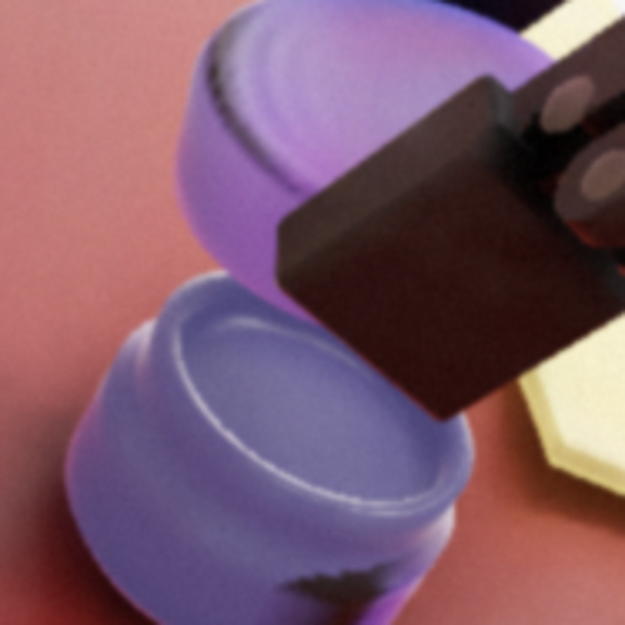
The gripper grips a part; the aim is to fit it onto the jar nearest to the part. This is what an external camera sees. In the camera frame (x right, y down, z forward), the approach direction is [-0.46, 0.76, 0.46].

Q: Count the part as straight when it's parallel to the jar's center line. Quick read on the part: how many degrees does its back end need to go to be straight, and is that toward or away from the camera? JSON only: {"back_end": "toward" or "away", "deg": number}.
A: {"back_end": "away", "deg": 10}
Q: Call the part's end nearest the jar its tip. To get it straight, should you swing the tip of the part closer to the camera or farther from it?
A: closer
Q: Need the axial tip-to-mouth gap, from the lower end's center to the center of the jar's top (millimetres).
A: 19
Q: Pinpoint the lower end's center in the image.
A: (381, 202)
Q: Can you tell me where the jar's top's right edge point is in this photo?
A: (472, 477)
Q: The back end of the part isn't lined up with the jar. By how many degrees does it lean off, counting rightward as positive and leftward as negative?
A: -11°
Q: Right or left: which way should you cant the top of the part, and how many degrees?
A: Right, 11 degrees
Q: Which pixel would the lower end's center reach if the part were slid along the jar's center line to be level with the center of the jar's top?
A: (283, 370)
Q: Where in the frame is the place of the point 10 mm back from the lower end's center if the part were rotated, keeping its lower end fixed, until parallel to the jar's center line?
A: (437, 107)
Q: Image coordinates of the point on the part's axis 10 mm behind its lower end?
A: (411, 105)
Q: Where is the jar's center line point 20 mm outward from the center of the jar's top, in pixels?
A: (424, 214)
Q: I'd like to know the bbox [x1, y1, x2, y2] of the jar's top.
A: [156, 269, 474, 517]
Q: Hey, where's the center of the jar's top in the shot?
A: (320, 386)
